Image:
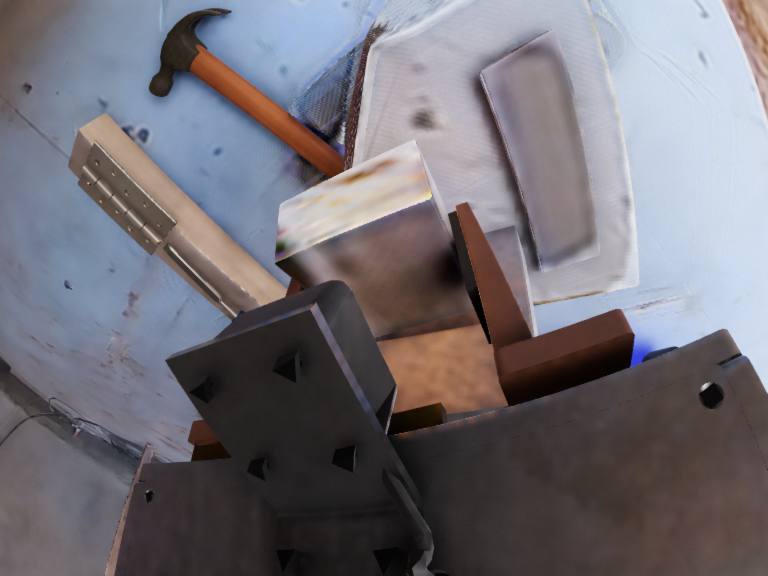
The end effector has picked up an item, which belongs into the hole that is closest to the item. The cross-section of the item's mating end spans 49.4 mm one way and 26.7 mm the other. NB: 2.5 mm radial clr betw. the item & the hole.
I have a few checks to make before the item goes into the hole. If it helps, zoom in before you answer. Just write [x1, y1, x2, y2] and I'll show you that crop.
[260, 70, 590, 400]
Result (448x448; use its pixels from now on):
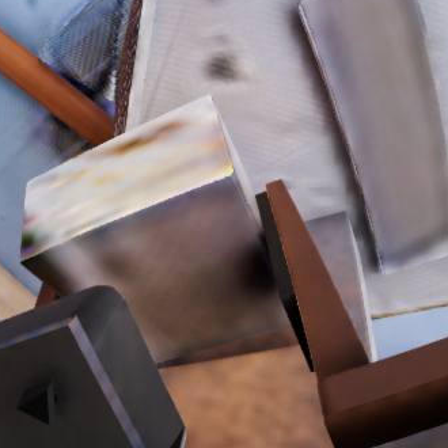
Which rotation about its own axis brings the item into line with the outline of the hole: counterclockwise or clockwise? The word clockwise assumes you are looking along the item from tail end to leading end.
clockwise
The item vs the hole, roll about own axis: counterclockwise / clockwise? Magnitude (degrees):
counterclockwise, 9°
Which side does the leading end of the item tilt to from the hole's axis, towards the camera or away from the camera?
away
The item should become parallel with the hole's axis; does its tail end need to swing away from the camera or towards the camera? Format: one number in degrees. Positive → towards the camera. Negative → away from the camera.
-18
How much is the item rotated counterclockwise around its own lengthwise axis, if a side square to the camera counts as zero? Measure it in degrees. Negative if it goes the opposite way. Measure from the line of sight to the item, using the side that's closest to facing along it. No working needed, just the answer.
-22
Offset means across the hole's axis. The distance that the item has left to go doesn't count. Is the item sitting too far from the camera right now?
Yes
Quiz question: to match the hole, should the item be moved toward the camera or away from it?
Toward it
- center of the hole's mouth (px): [229, 321]
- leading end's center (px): [215, 313]
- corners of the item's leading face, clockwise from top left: [141, 301], [279, 254], [300, 325], [149, 372]
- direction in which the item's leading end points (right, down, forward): [0.40, 0.47, 0.79]
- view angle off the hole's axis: 49°
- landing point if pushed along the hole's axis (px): [220, 322]
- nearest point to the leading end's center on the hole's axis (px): [224, 311]
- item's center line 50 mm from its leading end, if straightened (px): [140, 182]
